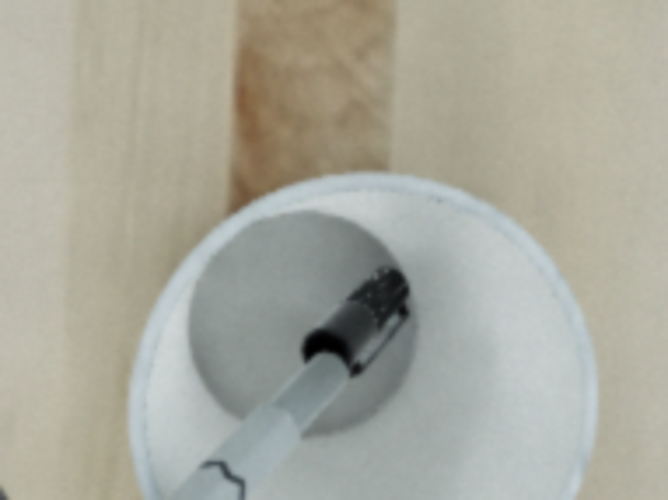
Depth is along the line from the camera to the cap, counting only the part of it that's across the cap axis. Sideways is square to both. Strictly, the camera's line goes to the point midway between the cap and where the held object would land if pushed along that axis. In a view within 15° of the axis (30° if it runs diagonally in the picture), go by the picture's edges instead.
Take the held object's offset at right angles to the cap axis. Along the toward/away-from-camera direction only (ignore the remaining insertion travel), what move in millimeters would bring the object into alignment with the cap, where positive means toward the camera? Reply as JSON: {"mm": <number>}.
{"mm": -3.4}

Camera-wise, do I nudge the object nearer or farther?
farther

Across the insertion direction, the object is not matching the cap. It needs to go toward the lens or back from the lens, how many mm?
Back from the lens, 3.4 mm.

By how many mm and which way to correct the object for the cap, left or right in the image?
2.9 mm left

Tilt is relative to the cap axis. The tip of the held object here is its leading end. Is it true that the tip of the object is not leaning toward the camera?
No
